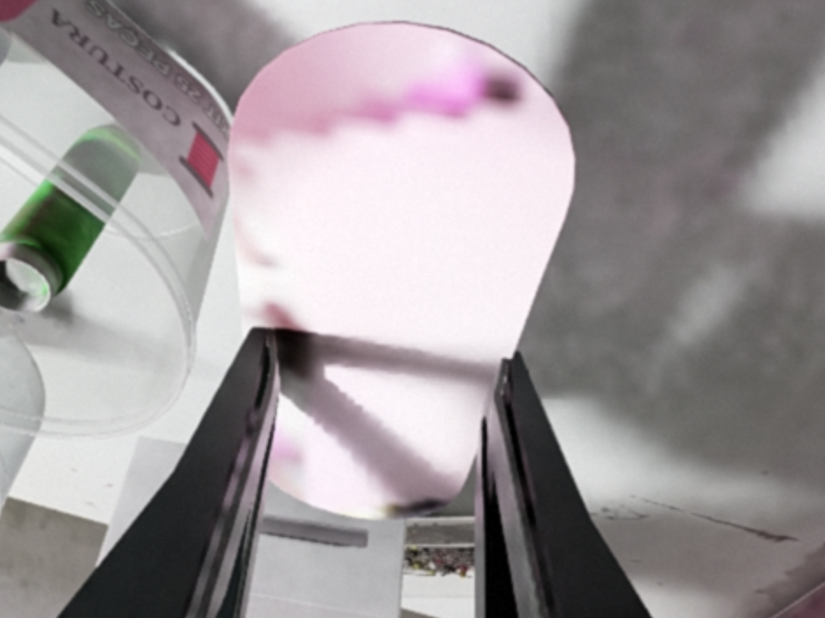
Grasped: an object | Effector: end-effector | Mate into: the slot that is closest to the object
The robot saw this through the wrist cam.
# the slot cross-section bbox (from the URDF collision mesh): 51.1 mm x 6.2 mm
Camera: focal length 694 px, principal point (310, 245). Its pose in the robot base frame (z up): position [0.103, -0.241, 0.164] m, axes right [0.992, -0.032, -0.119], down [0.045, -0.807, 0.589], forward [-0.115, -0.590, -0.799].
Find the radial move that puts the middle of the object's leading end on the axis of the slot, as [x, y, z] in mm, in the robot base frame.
[-18.7, 2.3, -2.7]
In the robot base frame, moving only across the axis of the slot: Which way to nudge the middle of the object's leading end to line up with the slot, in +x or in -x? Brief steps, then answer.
Move right ≈ -18.6 mm, along [1.00, -0.07, -0.05]
Move away from the camera ≈ 3.7 mm, along [-0.03, 0.25, -0.97]
x: -18.6 × 1.0 + 3.7 × -0.03 = -18.7 mm
=> -x
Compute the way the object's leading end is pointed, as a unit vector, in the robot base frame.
[-0.07, -0.99, -0.14]
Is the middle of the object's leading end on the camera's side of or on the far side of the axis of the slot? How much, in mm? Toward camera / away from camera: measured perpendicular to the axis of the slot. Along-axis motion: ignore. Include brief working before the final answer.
Leading end at (349, 514), slot at (278, 526)
Gap along the axis ≈ 26.6 mm
Pushed straight in, it lands at (343, 545)
Its miss has a component of 13.7 px towards the camera
Scale that way ≈ 3.69 px/mm
Offset = 13.7 / 3.69 = 3.7 mm
=> Camera's side, 3.7 mm
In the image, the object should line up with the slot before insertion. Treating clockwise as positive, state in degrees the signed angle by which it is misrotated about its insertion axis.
+2°
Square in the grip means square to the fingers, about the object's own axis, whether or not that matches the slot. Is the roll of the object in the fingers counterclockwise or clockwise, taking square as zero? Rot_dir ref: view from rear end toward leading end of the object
Clockwise
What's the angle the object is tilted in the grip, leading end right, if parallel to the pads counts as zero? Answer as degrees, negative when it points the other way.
0
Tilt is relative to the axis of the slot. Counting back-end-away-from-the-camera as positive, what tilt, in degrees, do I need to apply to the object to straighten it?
-7 degrees
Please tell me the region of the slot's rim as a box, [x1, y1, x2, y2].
[189, 502, 368, 547]
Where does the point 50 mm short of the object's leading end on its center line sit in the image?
(364, 403)
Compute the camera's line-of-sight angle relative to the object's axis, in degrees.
25 deg
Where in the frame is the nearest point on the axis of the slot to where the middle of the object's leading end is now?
(276, 493)
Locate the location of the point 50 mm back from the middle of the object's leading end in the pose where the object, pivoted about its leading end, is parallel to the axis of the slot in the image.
(366, 430)
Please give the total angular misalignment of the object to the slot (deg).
7 deg
